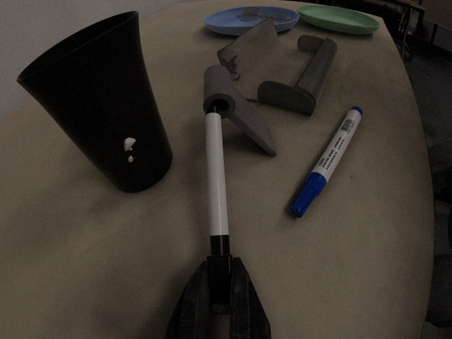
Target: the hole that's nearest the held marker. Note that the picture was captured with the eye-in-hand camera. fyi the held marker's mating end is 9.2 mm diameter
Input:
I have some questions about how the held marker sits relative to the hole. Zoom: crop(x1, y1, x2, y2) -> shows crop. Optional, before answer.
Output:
crop(150, 70, 250, 170)
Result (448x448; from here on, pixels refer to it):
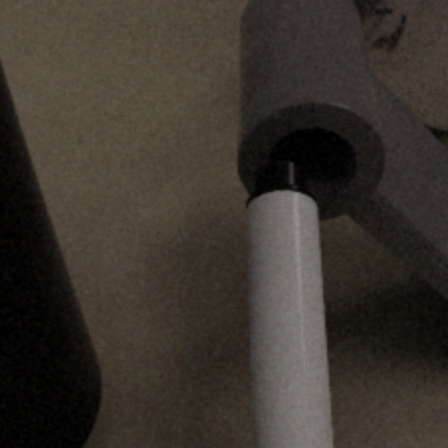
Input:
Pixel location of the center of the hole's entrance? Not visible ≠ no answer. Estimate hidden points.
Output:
(312, 164)
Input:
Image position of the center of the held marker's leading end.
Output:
(280, 174)
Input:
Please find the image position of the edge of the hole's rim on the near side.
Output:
(310, 127)
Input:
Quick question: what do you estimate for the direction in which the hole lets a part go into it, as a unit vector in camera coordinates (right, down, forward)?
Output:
[-0.07, -0.78, 0.63]
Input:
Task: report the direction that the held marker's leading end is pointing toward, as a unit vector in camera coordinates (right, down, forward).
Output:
[-0.07, -0.95, 0.31]
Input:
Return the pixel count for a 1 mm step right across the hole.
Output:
7.4
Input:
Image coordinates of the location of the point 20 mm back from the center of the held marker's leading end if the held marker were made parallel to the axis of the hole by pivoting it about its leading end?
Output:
(284, 274)
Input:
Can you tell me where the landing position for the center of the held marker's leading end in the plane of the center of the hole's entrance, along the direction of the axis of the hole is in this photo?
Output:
(279, 160)
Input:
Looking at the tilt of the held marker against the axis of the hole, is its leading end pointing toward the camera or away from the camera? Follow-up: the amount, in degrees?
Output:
20.8 degrees toward
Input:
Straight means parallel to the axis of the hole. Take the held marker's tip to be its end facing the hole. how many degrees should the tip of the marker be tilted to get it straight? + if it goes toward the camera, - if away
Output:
-20.8°
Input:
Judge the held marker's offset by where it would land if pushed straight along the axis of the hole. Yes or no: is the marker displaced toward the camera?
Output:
Yes
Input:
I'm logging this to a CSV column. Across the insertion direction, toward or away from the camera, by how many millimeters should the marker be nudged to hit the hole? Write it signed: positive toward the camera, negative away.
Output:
-1.2
